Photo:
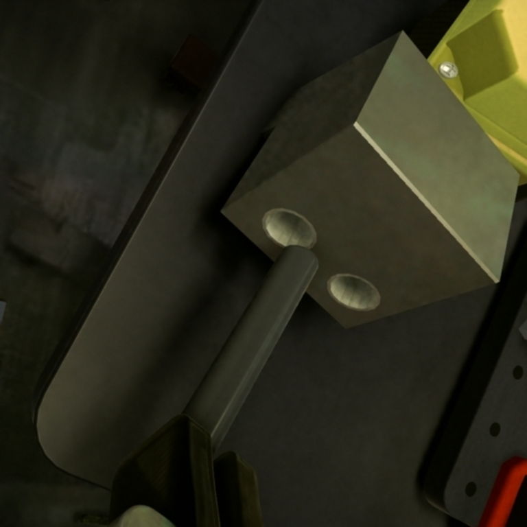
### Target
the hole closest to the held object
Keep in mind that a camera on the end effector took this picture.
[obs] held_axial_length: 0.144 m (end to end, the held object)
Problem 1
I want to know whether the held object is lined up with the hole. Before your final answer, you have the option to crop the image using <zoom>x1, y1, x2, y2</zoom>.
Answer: <zoom>160, 190, 340, 370</zoom>
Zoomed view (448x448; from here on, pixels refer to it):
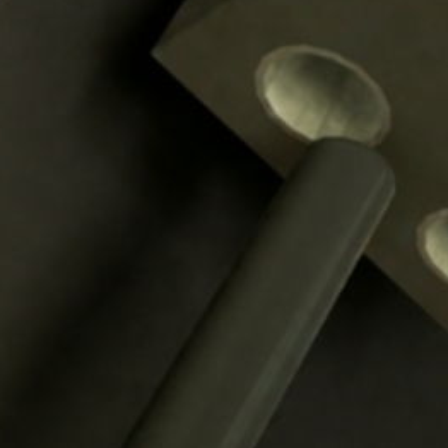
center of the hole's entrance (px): (322, 100)
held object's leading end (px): (355, 161)
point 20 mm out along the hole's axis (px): (254, 227)
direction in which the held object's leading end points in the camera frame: [0.45, -0.72, 0.53]
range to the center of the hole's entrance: 16.6 cm
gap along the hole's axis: 5.9 mm
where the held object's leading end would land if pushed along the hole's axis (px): (373, 125)
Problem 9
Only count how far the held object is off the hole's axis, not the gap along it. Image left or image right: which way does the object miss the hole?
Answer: Image right
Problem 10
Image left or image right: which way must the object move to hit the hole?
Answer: Image left
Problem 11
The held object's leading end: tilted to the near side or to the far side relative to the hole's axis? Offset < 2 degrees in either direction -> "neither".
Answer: near side
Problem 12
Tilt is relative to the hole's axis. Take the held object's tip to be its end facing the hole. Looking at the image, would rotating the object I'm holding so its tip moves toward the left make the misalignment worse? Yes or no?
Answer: No
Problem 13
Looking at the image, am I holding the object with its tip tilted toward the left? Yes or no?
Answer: No
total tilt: 6 degrees
